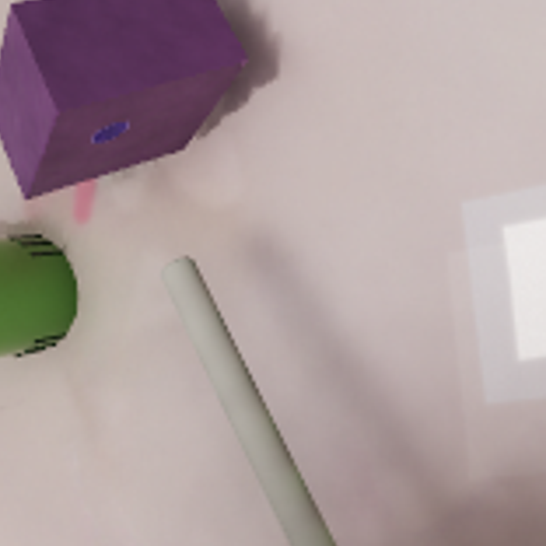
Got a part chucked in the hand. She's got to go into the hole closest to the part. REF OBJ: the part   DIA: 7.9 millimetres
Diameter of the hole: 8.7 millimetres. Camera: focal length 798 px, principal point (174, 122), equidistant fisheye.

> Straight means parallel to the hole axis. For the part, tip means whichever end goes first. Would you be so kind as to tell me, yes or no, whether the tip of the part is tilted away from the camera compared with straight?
Yes
